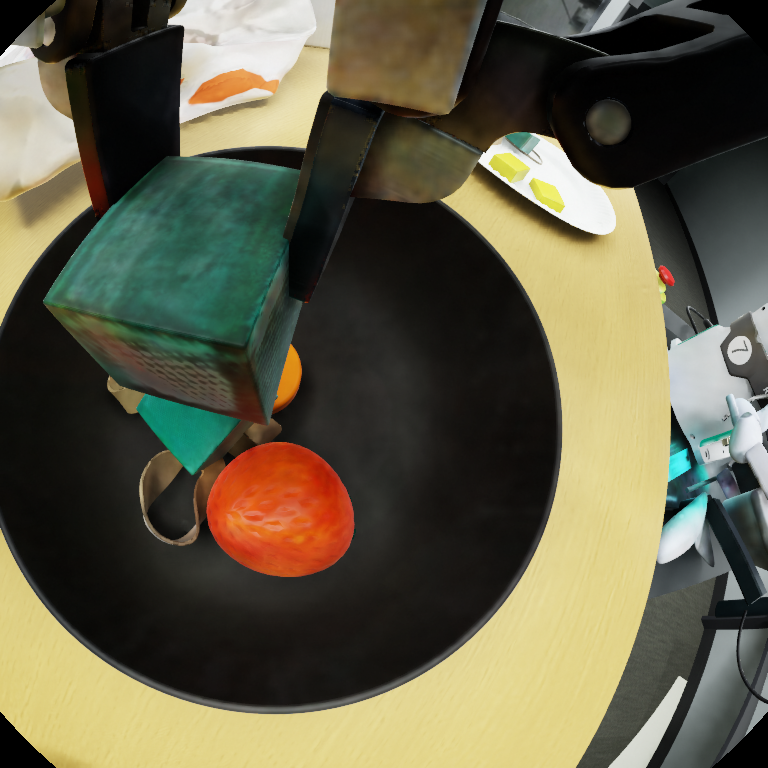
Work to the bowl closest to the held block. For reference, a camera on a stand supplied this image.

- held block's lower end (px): (216, 326)
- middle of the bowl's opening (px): (270, 333)
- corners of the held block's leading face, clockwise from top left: (184, 254), (312, 277), (268, 426), (116, 387)
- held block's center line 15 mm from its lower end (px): (203, 281)
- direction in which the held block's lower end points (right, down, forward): [-0.24, 0.41, 0.88]
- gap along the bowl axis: 4.9 mm
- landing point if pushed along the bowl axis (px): (218, 337)
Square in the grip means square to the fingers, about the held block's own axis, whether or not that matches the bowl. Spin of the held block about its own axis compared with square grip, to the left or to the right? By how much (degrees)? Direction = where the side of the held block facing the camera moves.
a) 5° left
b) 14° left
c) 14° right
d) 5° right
d
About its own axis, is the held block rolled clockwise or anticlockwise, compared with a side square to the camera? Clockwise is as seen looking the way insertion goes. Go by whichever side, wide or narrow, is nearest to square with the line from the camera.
clockwise
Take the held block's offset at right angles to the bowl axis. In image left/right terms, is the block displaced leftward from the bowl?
Yes
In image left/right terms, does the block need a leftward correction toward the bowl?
No
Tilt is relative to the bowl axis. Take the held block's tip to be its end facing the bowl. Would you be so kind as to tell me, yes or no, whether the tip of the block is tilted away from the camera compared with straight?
No
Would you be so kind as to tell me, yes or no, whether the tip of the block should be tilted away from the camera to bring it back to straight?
Yes
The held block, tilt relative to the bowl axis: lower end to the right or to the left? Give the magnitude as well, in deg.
right, 2°
